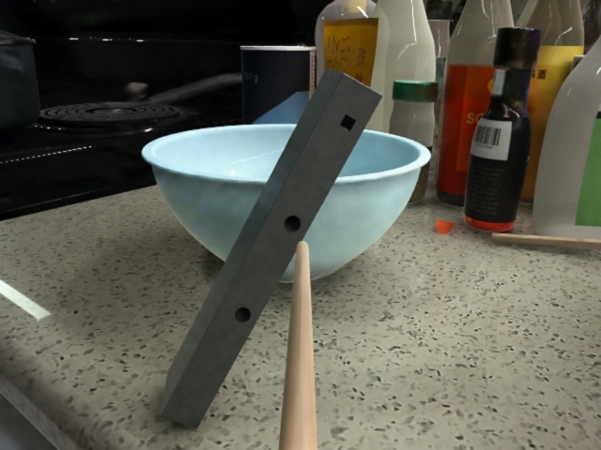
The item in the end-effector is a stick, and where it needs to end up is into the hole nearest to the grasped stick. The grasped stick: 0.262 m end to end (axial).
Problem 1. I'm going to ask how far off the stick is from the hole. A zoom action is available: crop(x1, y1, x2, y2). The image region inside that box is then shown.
crop(250, 180, 350, 280)
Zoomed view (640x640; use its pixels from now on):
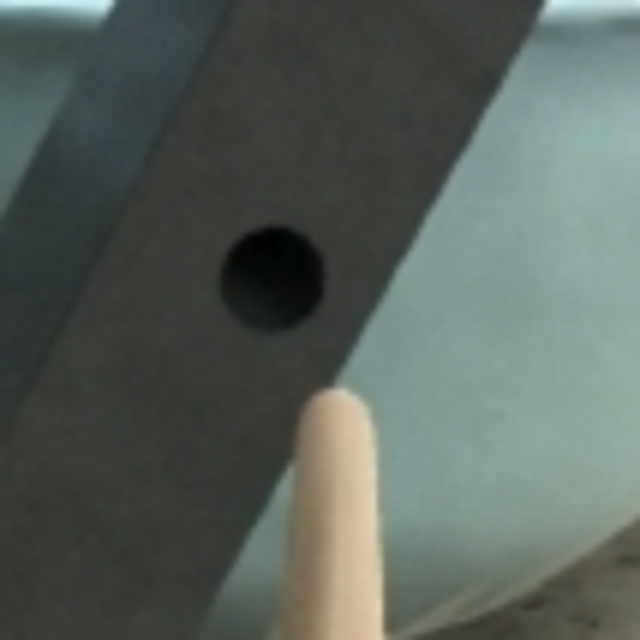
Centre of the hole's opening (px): (272, 280)
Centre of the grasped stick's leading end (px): (335, 411)
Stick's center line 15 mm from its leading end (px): (332, 535)
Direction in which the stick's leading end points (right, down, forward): [0.01, -0.33, 0.94]
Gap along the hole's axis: 23.6 mm
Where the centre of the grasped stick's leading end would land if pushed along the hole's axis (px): (274, 254)

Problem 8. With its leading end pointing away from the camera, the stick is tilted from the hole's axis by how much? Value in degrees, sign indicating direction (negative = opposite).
3

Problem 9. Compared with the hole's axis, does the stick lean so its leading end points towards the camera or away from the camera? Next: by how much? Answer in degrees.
3° away

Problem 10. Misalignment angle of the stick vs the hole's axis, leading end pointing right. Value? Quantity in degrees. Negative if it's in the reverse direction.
8

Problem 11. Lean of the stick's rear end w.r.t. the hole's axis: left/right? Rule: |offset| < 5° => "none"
Left

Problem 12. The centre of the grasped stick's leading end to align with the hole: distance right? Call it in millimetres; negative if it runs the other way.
-0.6

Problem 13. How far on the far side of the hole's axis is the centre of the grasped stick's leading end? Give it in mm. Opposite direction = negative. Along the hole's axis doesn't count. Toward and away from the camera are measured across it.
-1.4

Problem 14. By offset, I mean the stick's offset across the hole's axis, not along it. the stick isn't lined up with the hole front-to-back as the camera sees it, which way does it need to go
back, away from the camera
